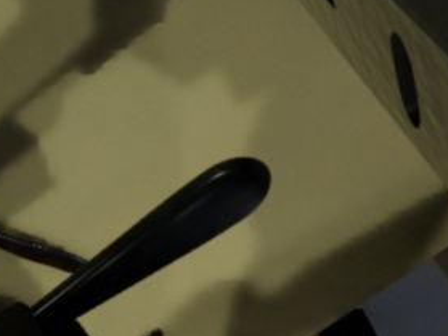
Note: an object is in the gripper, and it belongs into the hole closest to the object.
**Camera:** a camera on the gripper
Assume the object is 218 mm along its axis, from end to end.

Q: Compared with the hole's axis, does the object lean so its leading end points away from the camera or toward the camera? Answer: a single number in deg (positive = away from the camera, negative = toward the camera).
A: 5.2
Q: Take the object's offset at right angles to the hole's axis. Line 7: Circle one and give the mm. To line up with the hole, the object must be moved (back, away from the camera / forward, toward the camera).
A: Forward, toward the camera, 6.7 mm
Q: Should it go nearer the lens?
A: Yes
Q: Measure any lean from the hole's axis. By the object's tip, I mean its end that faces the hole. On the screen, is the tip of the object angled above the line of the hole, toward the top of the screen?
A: Yes
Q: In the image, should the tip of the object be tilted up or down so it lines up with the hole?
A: down
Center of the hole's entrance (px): (406, 85)
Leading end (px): (268, 167)
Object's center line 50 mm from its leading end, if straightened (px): (87, 274)
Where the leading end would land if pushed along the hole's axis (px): (397, 90)
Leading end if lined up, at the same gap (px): (266, 168)
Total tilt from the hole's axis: 6.9°
